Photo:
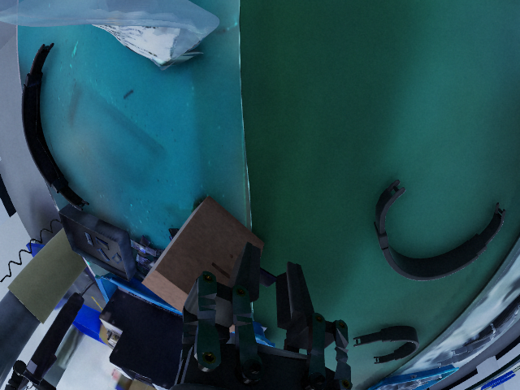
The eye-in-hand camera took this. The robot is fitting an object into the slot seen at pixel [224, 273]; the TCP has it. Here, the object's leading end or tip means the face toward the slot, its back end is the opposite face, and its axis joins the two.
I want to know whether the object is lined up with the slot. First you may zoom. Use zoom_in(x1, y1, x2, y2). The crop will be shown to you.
zoom_in(210, 240, 310, 340)
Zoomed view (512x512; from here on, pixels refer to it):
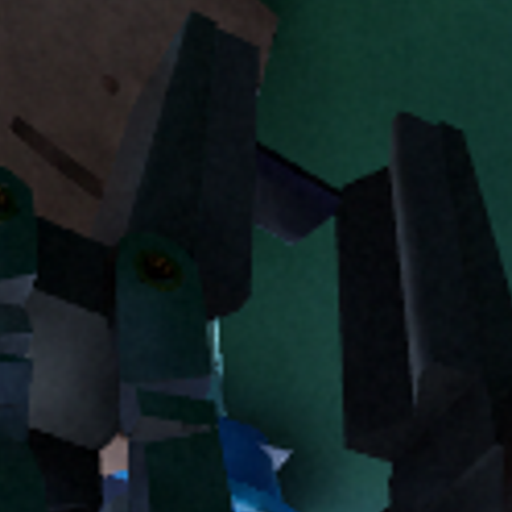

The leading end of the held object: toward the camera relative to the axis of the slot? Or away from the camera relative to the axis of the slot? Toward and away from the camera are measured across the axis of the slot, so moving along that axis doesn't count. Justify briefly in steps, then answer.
Leading end at (229, 207), slot at (74, 171)
Gap along the axis ≈ 19.7 mm
Pushed straight in, it lands at (157, 245)
Its miss has a component of 34.0 px away from the camera
Scale that way ≈ 3.95 px/mm
Offset = 34.0 / 3.95 = 8.6 mm
Answer: Away

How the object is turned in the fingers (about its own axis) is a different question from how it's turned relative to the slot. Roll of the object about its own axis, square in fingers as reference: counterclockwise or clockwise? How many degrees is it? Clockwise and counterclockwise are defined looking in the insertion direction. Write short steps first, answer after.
Across its leading end, its midline runs from (163, 167) to (292, 243)
Square in the fingers, that would run from (162, 170) to (293, 240)
So it's rolled about 3° clockwise
Answer: Clockwise, 3°

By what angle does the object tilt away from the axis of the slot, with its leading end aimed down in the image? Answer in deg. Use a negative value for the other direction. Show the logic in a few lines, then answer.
Leading end at (229, 207)
10 mm back along its center line: (263, 178)
If it were straight, that would be at (269, 185)
The difference has a component of 8.9 px up in the image
At about 5.95 px/mm, that's 8.9 / 5.95 = 1.5 mm
Its back end leans asin(1.5 / 10) = 9° that way, so its leading end points down in the image
Answer: +9
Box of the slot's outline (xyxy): [10, 115, 138, 220]
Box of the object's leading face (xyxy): [164, 162, 292, 246]
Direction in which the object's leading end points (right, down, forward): [-0.59, 0.68, 0.43]
